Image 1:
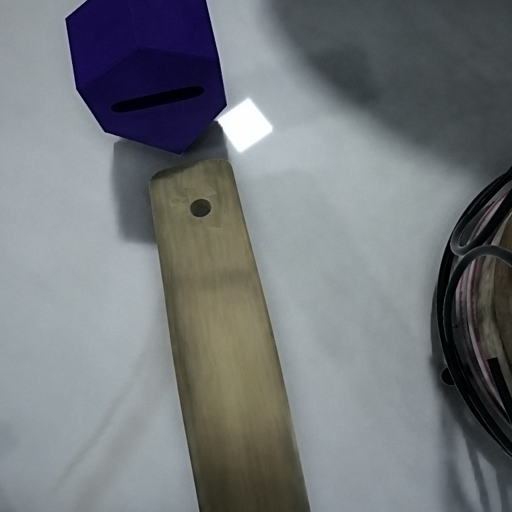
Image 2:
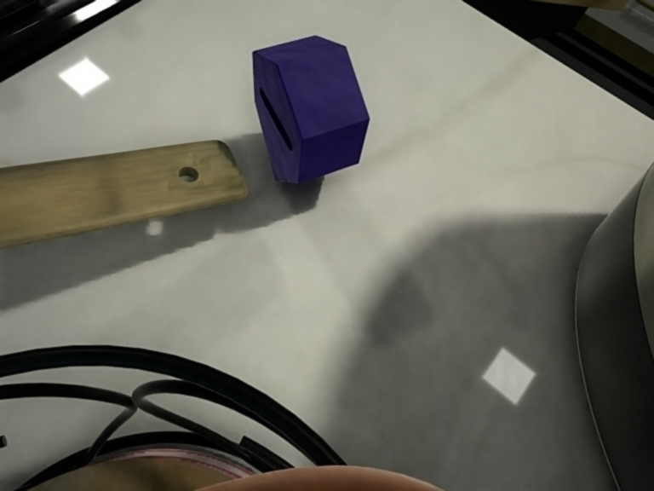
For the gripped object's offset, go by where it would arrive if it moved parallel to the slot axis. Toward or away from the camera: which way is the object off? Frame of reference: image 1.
Away from the camera
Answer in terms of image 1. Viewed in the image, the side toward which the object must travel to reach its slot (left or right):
Left
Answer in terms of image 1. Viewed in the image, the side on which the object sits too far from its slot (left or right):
Right
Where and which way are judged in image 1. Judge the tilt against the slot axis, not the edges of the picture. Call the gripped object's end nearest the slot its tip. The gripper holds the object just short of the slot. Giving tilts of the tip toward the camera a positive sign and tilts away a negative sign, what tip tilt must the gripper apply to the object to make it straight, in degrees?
+15°
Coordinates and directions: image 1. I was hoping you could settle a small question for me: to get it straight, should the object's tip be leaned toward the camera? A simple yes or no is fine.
Yes
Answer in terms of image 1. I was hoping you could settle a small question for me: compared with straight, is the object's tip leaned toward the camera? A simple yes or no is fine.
No
